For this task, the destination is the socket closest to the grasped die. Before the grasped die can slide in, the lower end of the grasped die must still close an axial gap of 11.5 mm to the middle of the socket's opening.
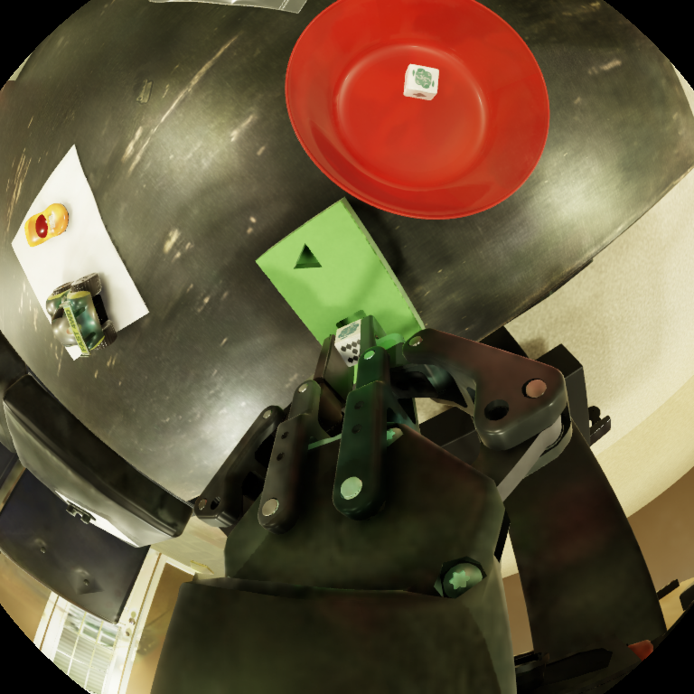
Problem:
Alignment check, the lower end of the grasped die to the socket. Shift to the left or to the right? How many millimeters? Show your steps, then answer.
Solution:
Leading end at (355, 334), socket at (356, 328)
Gap along the axis ≈ 11.5 mm
Pushed straight in, it lands at (356, 324)
Its miss has a component of 0.5 px to the left
Scale that way ≈ 1.74 px/mm
Offset = 0.5 / 1.74 = 0.3 mm
Final answer: 0.3 mm right
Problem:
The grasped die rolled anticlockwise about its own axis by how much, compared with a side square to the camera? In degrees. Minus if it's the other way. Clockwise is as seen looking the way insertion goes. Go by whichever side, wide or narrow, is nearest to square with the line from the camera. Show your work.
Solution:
Across its leading end, its midline runs from (342, 340) to (369, 329)
Square to the camera, that would run from (341, 334) to (370, 335)
So it's rolled about 29° anticlockwise
Final answer: 29
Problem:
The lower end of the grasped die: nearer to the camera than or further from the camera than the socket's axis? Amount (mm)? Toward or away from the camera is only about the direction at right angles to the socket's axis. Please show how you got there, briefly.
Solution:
Leading end at (355, 334), socket at (356, 328)
Gap along the axis ≈ 11.5 mm
Pushed straight in, it lands at (356, 324)
Its miss has a component of 4.1 px nearer to the camera
Scale that way ≈ 1.53 px/mm
Offset = 4.1 / 1.53 = 2.7 mm
Final answer: 2.7 mm nearer
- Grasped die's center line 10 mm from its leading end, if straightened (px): (355, 344)
